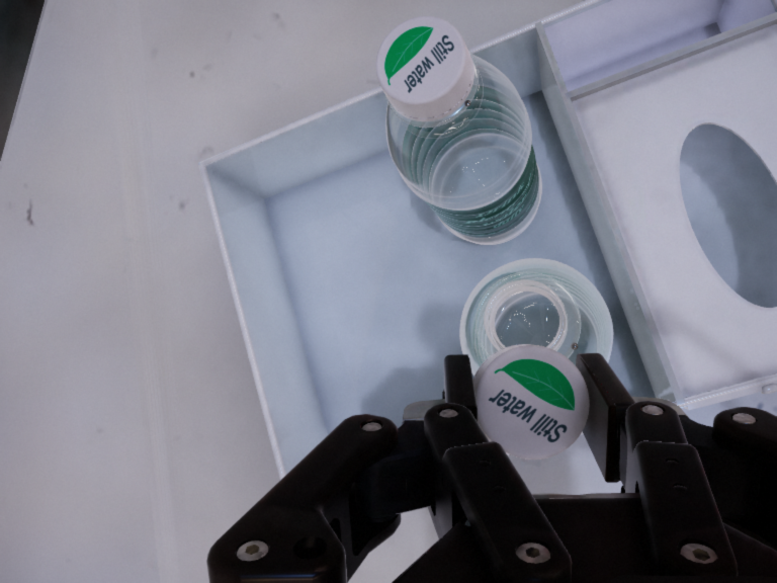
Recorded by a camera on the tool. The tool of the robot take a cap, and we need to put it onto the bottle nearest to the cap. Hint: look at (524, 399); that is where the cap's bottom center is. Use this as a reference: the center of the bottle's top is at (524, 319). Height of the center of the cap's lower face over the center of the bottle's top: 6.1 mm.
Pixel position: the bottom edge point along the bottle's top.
(525, 360)

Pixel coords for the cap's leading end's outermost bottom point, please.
(525, 455)

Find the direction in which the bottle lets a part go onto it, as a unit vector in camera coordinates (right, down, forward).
[0.25, 0.12, 0.96]

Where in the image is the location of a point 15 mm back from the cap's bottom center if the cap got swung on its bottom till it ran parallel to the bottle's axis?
(521, 401)

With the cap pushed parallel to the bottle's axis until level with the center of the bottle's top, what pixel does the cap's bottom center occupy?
(525, 398)

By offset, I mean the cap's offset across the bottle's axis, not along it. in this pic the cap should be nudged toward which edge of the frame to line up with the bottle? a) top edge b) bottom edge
a

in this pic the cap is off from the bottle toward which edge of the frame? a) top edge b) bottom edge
b

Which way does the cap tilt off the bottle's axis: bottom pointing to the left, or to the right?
left

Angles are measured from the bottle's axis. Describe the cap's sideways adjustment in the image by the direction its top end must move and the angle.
Left, 12°
